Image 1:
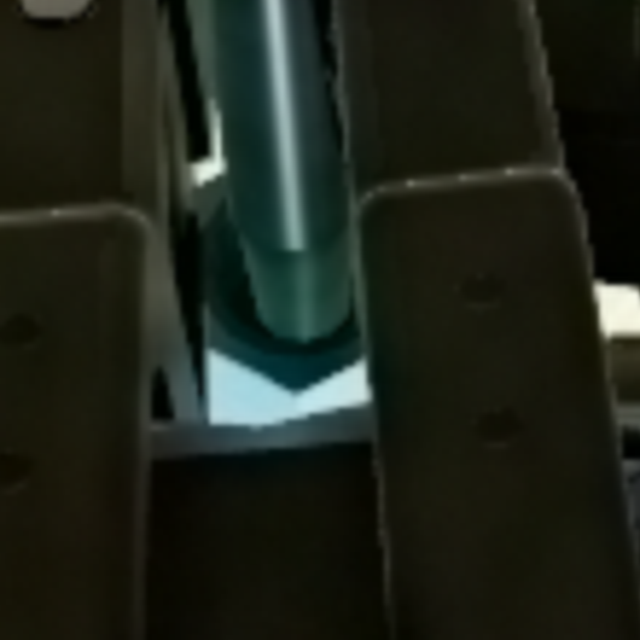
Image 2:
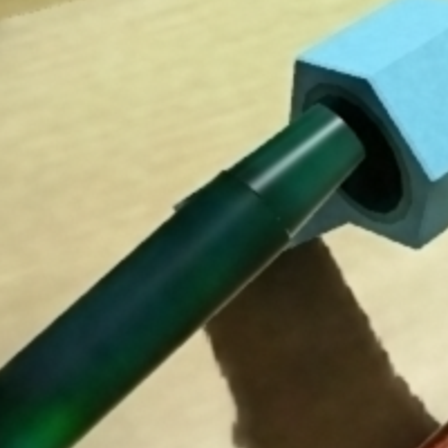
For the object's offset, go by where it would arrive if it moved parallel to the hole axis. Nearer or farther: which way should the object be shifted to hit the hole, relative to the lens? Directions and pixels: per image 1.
Farther
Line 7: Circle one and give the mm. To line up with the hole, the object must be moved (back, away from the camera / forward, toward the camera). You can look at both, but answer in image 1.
Back, away from the camera, 6.1 mm
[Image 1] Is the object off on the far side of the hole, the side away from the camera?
No
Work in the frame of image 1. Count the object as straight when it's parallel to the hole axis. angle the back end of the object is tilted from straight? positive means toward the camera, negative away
-17°
